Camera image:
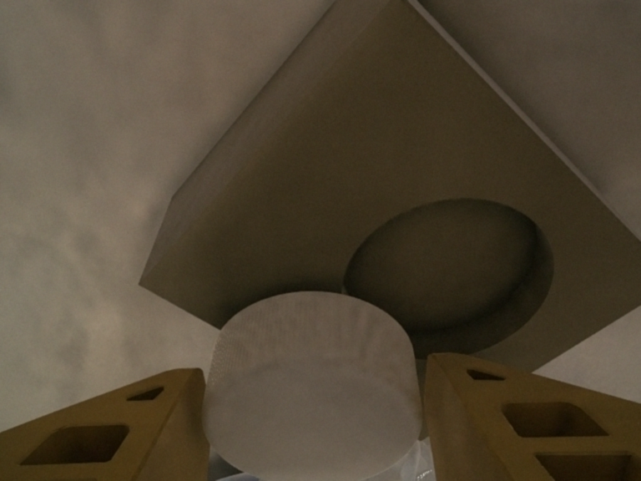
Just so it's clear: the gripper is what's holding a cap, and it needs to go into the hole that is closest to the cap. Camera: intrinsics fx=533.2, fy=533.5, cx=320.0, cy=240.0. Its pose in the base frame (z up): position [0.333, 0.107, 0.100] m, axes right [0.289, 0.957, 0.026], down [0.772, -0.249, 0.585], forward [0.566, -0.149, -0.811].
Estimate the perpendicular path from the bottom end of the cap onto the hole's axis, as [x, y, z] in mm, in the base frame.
[-5.2, 26.2, 0.0]

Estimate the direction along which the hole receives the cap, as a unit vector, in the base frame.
[0.00, 0.00, -1.00]

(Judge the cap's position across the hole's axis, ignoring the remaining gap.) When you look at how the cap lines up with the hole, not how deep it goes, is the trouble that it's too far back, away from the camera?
Yes

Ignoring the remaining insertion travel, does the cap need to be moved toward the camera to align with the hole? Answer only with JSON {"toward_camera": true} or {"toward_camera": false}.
{"toward_camera": true}

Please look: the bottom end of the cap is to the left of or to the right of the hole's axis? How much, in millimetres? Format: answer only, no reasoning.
25 mm left

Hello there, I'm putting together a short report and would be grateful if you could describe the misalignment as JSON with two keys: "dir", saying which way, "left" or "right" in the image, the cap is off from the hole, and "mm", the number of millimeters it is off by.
{"dir": "left", "mm": 25}

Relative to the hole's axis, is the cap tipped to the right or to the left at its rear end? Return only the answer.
Left

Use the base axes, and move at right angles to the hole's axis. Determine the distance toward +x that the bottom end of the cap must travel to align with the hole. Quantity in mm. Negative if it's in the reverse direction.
-5

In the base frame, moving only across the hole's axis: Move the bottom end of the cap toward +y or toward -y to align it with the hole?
+y

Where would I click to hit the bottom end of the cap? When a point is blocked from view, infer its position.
[313, 364]

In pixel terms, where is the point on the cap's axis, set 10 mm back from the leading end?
[312, 412]

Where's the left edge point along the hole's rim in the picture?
[342, 303]

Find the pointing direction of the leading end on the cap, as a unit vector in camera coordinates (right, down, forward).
[0.00, -0.60, 0.80]

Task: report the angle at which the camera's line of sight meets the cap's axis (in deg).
50

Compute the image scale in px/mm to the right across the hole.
5.8

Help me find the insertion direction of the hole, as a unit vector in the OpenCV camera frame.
[-0.03, -0.58, 0.81]

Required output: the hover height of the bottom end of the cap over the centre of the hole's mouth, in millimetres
6

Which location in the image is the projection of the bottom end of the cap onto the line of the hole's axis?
[454, 311]

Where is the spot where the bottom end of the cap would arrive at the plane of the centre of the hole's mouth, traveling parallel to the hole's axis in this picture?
[312, 341]

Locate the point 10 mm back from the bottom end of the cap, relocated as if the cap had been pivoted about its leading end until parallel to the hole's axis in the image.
[314, 412]
